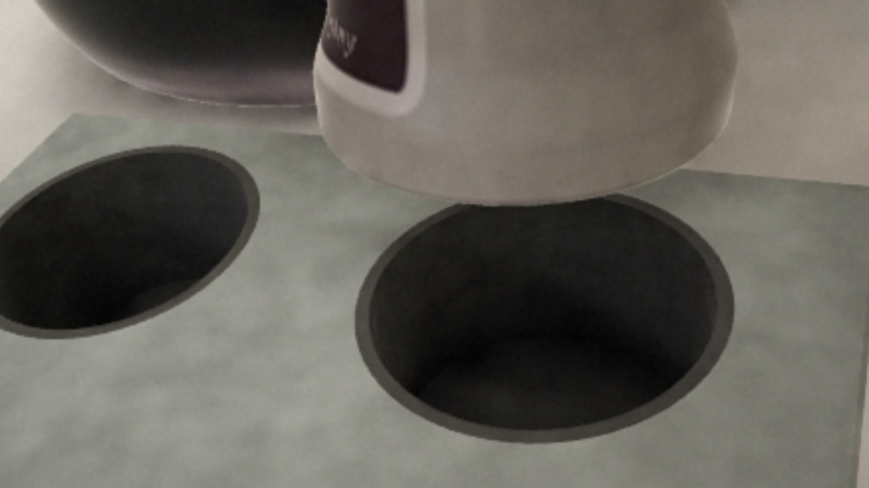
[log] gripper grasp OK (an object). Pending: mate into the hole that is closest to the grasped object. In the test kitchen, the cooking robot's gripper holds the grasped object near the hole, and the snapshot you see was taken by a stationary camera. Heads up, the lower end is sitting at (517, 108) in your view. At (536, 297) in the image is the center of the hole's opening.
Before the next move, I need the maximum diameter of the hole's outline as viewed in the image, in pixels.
349
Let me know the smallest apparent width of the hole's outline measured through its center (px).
235
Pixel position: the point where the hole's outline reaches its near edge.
(542, 430)
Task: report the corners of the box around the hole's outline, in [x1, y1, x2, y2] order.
[369, 193, 717, 430]
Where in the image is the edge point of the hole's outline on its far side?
(530, 194)
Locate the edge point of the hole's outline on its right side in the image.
(717, 287)
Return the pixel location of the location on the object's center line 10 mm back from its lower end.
(519, 21)
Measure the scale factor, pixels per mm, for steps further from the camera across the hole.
5.0
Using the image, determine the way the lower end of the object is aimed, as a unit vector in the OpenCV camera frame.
[0.10, 0.77, 0.63]
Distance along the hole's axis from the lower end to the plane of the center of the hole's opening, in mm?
30.0 mm
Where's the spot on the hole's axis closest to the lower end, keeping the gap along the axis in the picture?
(528, 106)
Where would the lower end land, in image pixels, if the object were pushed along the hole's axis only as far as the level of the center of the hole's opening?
(527, 298)
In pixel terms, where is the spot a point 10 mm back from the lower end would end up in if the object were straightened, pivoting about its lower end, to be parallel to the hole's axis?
(513, 26)
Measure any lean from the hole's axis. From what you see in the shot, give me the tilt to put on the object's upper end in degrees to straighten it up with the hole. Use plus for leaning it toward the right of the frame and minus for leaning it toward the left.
-4°
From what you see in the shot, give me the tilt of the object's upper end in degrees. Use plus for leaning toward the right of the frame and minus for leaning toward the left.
4°
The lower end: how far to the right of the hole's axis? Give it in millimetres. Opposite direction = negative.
-1.2
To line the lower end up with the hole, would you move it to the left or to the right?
Right
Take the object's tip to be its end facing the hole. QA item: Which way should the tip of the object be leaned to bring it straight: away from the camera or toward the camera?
The tip should be leaned 7° away from the camera.
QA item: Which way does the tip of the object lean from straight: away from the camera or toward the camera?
The tip leans 7° toward the camera.
